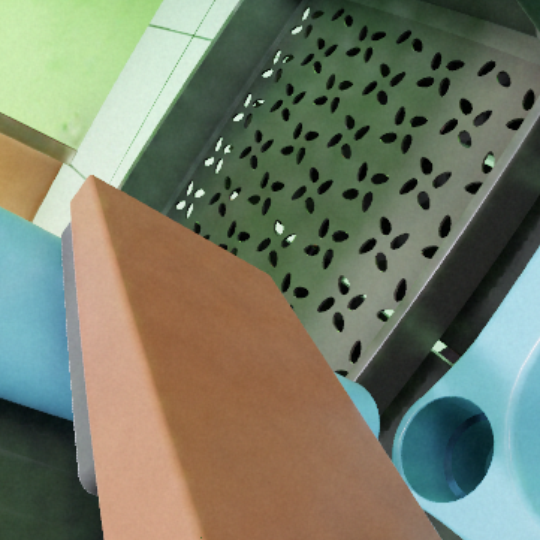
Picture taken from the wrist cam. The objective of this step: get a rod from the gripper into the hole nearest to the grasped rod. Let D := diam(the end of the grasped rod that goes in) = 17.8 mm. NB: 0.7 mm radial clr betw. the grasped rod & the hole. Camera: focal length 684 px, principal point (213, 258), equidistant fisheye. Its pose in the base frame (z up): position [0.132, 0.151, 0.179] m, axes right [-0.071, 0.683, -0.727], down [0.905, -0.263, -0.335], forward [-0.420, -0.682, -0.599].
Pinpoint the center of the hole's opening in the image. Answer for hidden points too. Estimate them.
(444, 449)
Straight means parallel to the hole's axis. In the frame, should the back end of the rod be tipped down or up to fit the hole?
down
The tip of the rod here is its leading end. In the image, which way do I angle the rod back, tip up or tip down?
Tip up
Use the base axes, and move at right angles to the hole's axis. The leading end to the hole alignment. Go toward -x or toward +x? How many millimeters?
0 mm
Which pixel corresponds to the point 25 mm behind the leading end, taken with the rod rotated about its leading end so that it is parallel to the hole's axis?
(224, 406)
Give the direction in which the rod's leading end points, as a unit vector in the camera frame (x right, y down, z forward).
[0.75, 0.39, 0.54]
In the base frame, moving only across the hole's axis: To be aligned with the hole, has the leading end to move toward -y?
No
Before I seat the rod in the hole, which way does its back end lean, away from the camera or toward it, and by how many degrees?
Away from the camera, by 4 degrees.
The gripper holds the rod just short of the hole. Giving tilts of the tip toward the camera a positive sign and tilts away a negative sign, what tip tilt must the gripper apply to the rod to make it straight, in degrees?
-4°
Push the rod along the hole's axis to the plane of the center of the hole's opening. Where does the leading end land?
(416, 454)
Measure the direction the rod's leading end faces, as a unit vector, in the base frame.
[0.08, 0.04, -1.00]
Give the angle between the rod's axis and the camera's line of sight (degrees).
42
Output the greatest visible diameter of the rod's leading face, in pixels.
111
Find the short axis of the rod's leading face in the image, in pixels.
82
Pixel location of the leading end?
(338, 435)
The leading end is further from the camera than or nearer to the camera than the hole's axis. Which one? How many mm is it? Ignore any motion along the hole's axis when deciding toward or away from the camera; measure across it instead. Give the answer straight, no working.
6 mm further
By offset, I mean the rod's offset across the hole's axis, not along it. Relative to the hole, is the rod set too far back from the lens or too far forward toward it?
Too far back from the lens, 6 mm.
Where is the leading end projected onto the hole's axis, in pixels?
(369, 429)
